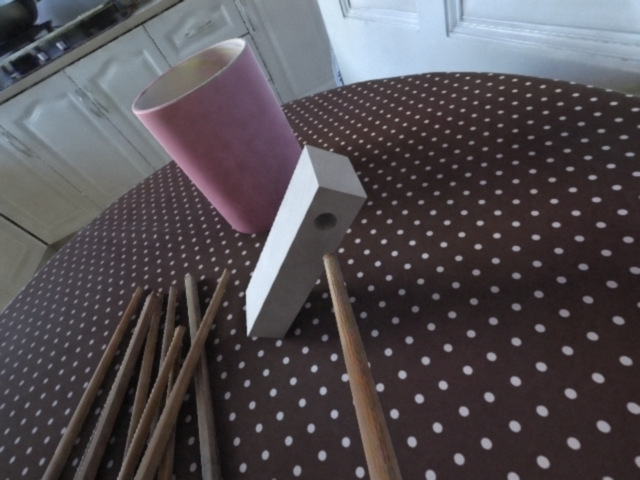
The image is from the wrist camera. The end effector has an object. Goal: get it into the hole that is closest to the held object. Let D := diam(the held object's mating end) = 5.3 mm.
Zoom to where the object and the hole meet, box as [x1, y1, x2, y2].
[240, 200, 370, 330]
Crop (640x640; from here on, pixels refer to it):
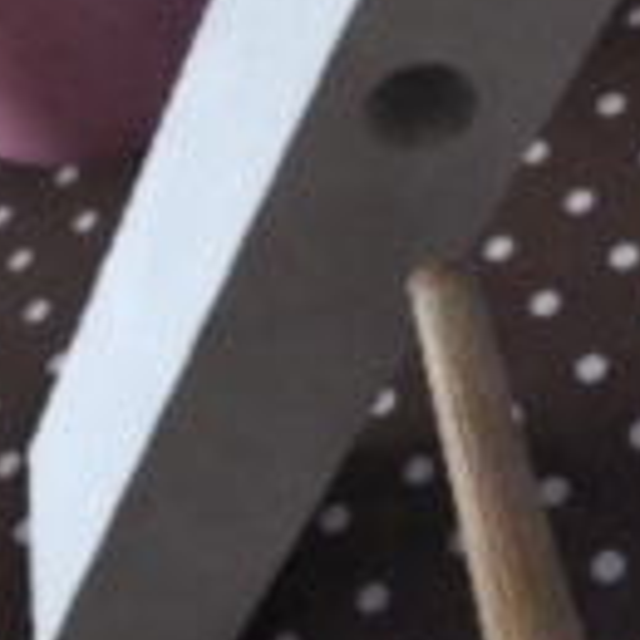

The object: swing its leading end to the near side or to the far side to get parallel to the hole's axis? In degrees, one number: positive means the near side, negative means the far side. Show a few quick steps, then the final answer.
If it were straight, the object would be seen about 49° from end-on
It's seen about 48° from end-on
Its back end leans 49 - 48 = 1° to the near side, so its leading end points to the far side
Final answer: 1

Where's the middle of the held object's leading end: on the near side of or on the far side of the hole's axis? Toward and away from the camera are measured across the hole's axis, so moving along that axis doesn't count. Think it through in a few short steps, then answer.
Leading end at (441, 276), hole at (420, 108)
Gap along the axis ≈ 16.3 mm
Pushed straight in, it lands at (399, 130)
Its miss has a component of 15.4 px to the far side
Scale that way ≈ 9.11 px/mm
Offset = 15.4 / 9.11 = 1.7 mm
Final answer: far side

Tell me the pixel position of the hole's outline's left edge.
(364, 125)

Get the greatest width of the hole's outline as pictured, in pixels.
116

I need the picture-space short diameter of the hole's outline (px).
85

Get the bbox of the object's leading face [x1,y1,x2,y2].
[409, 253, 473, 298]
